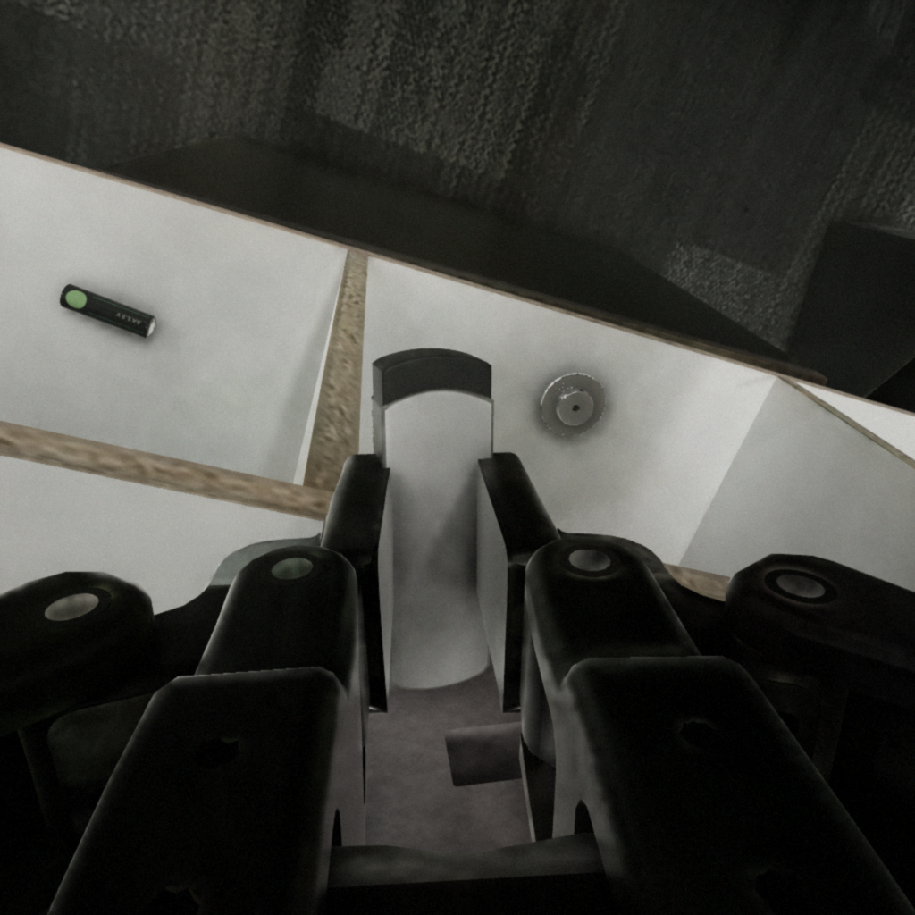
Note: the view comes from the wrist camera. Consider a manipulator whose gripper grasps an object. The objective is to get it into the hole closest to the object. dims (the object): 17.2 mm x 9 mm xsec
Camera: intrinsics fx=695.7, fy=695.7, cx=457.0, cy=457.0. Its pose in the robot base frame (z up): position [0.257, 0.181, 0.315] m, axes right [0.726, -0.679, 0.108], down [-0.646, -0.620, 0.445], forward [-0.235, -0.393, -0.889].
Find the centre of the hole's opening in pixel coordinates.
[506, 750]

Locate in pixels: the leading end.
[434, 673]

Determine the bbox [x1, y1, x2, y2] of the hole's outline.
[443, 717, 572, 787]

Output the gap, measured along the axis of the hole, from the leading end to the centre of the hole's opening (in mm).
9.2

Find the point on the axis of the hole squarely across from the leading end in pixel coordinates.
[509, 710]

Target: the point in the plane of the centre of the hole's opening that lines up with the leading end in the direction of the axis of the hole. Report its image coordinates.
[433, 712]

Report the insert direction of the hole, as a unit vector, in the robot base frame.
[-0.70, -0.72, 0.00]

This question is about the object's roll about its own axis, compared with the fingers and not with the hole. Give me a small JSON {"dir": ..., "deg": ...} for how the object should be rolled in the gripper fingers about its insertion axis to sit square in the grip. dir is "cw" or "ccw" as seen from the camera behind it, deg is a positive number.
{"dir": "cw", "deg": 13}

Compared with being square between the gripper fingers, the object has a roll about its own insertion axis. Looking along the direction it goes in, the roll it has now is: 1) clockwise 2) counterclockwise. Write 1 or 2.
2

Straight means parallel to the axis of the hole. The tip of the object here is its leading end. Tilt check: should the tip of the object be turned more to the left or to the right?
left

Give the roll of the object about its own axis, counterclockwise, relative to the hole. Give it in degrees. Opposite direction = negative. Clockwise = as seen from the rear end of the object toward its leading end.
7

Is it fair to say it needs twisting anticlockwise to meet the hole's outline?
No

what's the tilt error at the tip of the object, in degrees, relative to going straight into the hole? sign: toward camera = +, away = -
+10°

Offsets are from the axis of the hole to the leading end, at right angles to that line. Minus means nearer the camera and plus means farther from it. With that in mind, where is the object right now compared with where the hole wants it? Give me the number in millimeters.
+7.4 mm

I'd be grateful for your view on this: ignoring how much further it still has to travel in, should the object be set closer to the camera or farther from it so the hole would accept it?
closer

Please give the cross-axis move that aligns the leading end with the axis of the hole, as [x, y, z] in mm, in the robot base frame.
[8.2, -8.0, 9.3]

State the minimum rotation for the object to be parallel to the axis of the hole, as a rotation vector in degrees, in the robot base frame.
[7, -7, 0]
